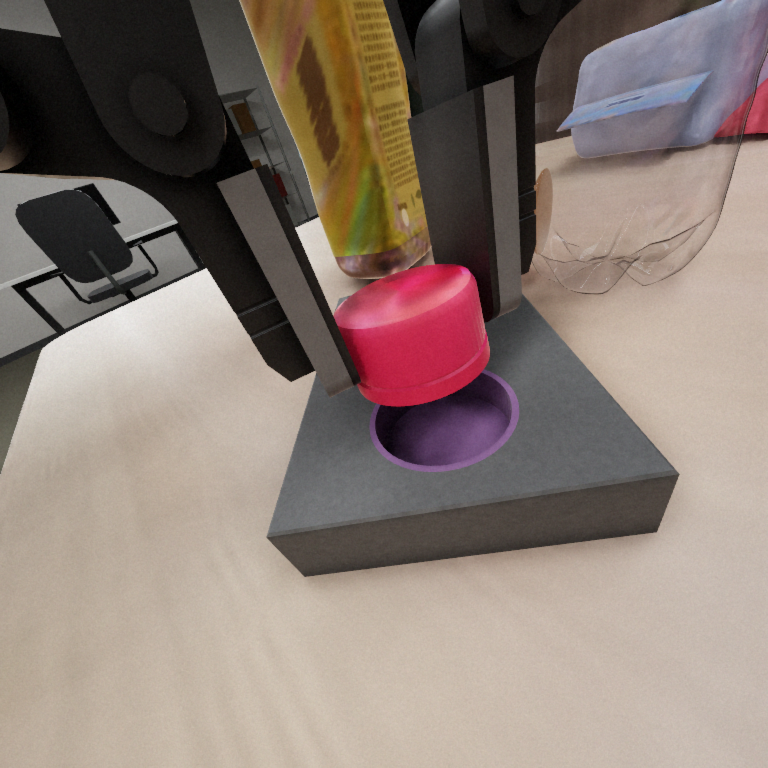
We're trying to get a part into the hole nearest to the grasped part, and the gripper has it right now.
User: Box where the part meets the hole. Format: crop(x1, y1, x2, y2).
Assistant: crop(290, 310, 550, 570)
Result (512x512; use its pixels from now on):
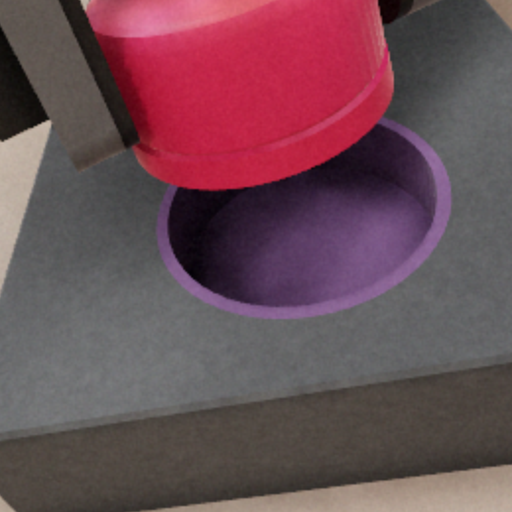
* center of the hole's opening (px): (294, 196)
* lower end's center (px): (257, 102)
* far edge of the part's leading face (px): (244, 46)
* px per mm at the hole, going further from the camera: 5.5
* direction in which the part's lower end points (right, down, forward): [0.31, 0.79, 0.53]
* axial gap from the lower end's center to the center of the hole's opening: 13.7 mm
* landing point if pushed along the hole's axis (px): (280, 190)
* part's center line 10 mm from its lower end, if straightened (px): (236, 25)
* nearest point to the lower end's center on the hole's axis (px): (271, 107)
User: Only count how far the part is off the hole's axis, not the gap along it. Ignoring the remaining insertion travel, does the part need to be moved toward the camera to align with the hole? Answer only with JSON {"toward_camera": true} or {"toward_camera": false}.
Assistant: {"toward_camera": true}
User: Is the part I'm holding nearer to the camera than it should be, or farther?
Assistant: It's farther than it should be.
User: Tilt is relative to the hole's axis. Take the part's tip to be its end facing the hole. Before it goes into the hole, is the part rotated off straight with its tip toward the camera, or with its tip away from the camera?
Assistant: It's rotated with its tip toward the camera.
